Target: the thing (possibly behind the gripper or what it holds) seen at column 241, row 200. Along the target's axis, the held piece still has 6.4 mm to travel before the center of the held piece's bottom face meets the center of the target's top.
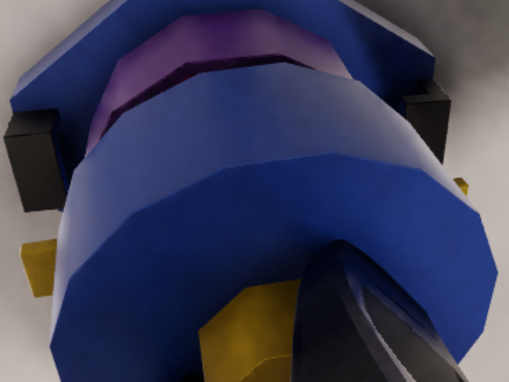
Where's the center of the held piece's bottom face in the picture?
(249, 230)
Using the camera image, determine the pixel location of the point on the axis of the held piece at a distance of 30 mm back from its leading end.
(287, 357)
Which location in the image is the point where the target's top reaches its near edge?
(213, 56)
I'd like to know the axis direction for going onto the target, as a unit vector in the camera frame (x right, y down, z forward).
[-0.08, -0.52, 0.85]
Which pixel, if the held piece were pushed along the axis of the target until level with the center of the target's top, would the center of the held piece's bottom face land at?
(245, 211)
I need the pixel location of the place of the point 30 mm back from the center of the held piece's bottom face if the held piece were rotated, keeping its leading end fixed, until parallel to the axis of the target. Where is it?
(273, 353)
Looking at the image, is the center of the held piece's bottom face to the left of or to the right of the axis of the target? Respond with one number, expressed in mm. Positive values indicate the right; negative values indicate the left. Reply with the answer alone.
0
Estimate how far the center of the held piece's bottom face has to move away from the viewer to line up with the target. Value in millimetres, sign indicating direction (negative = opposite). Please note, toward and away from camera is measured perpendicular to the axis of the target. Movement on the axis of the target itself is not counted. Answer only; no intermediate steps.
-3
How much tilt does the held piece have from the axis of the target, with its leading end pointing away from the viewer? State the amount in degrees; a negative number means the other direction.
-3
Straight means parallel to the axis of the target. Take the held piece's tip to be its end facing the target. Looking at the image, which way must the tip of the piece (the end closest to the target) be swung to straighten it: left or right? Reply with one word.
right
